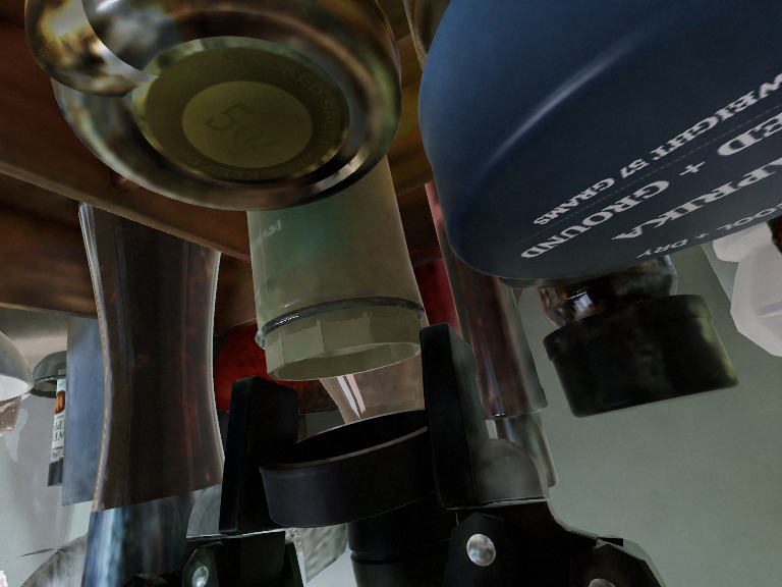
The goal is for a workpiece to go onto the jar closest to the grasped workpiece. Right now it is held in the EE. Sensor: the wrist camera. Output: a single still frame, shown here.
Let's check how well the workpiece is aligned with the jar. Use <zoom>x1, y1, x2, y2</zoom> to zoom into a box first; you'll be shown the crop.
<zoom>170, 180, 470, 480</zoom>
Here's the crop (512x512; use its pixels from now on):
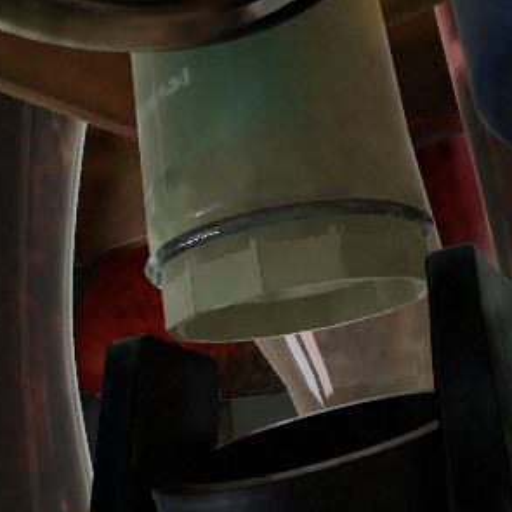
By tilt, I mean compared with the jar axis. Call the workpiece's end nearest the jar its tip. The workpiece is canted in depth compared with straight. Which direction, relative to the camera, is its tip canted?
Toward the camera
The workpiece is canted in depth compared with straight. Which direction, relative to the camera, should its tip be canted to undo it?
Away from the camera
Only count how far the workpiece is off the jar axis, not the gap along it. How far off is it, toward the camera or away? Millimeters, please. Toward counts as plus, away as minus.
+6.2 mm
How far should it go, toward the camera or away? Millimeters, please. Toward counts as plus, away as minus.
-6.2 mm
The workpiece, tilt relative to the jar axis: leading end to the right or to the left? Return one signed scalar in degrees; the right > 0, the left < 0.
-4
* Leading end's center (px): [322, 432]
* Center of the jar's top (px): [303, 313]
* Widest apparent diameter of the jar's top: 267 px
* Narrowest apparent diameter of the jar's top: 47 px
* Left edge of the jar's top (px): [168, 337]
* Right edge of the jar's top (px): [433, 290]
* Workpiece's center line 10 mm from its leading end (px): [338, 500]
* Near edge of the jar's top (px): [299, 285]
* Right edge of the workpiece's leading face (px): [481, 388]
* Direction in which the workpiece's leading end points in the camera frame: [-0.24, -0.96, 0.13]
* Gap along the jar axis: 19.1 mm
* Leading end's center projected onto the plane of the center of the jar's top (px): [302, 306]
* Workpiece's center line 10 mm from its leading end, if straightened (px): [334, 503]
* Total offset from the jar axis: 6.2 mm
